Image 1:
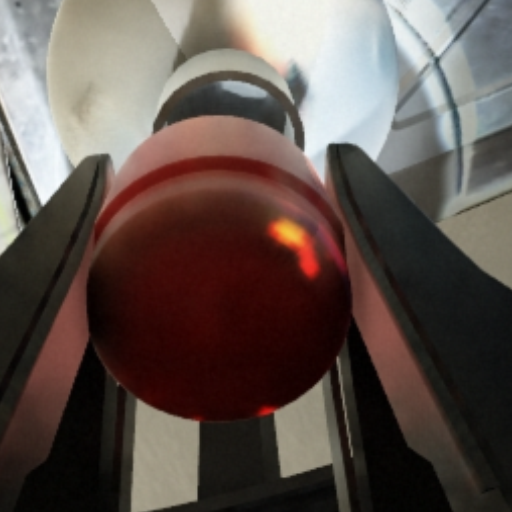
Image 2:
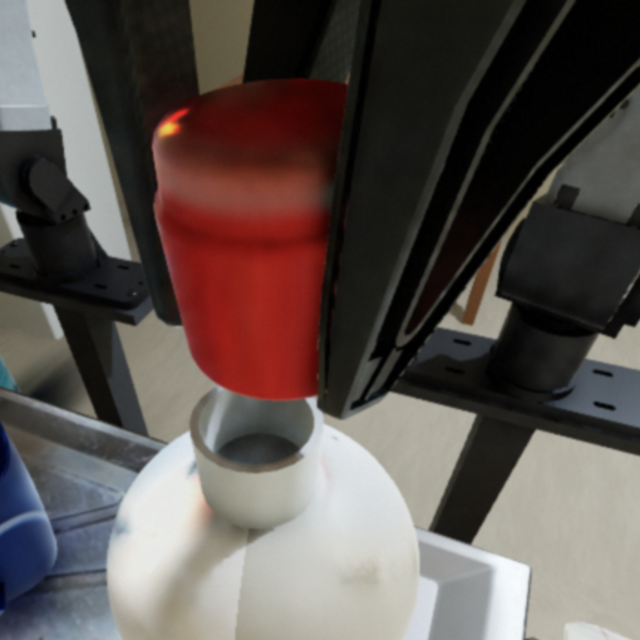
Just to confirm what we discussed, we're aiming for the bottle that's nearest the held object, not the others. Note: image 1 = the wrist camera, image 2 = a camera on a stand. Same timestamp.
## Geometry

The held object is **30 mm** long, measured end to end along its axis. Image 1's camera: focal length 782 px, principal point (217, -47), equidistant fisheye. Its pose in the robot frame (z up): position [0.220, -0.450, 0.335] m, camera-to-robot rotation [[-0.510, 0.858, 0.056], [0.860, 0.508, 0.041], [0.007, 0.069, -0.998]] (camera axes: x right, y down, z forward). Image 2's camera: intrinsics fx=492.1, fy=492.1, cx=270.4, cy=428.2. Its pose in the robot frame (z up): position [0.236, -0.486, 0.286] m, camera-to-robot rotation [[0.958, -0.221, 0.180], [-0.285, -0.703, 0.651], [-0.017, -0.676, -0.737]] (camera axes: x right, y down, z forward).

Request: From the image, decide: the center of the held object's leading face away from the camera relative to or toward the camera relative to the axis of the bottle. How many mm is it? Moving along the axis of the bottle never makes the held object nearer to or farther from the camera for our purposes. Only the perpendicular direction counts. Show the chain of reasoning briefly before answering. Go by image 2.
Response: Image 2: leading end at (284, 336), bottle at (256, 419)
Image 1: leading end at (217, 218), bottle at (228, 145)
Let g be the gap along the axis, d the offset away from image 2's camera, and s the offset to the right in image 2
s ≈ 4.7 mm
In image 2 it looks 12.1 mm out along the axis: 0.69 g + 0.72 d - 0.03 s = 12.1
In image 1 it looks -1.9 mm across the axis (right is positive): 0.64 d - 0.76 s = -1.9
Solving: g = 15.0 mm, d = 2.6 mm
Answer: Away, 2.6 mm
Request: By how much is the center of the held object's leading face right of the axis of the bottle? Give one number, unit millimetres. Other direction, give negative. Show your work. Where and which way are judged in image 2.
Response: Leading end at (284, 336), bottle at (256, 419)
Gap along the axis ≈ 15.0 mm
Pushed straight on, it lands at (284, 408)
Its miss has a component of 28.1 px right
Scale that way ≈ 5.92 px/mm
Offset = 28.1 / 5.92 = 4.7 mm
Answer: 4.7
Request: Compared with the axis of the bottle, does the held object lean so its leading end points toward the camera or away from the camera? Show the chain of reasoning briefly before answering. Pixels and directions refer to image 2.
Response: Leading end at (284, 336)
30 mm back along its center line: (271, 106)
If it were straight, that would be at (285, 100)
The difference has a component of 4.7 px toward the camera
At about 2.85 px/mm, that's 4.7 / 2.85 = 1.6 mm
Its rear end leans asin(1.6 / 30) = 3° that way, so its leading end points away from the camera
Answer: Away
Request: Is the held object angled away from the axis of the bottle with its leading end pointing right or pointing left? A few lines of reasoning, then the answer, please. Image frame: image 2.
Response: Leading end at (284, 336)
30 mm back along its center line: (271, 106)
If it were straight, that would be at (285, 100)
The difference has a component of 14.9 px left
At about 9.76 px/mm, that's 14.9 / 9.76 = 1.5 mm
Its rear end leans asin(1.5 / 30) = 3° that way, so its leading end points right
Answer: Right
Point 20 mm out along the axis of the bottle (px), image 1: (231, 196)
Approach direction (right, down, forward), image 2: [0.02, 0.68, 0.74]
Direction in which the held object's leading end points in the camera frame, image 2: [0.07, 0.63, 0.77]
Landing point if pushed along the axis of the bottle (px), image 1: (217, 178)
